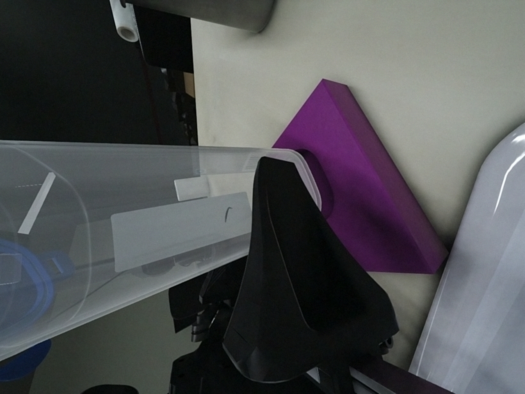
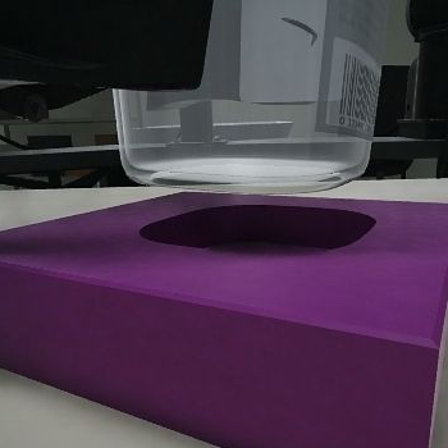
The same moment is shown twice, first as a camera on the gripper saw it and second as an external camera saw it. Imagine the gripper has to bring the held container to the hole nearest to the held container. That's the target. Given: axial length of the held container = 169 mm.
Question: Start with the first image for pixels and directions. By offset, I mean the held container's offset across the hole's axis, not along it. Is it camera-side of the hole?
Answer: Yes.
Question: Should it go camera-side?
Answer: No.
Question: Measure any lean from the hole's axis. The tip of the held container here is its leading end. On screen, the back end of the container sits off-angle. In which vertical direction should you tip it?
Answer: Down
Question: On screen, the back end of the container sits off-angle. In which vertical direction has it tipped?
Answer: Up
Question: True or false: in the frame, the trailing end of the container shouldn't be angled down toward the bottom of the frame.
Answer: False
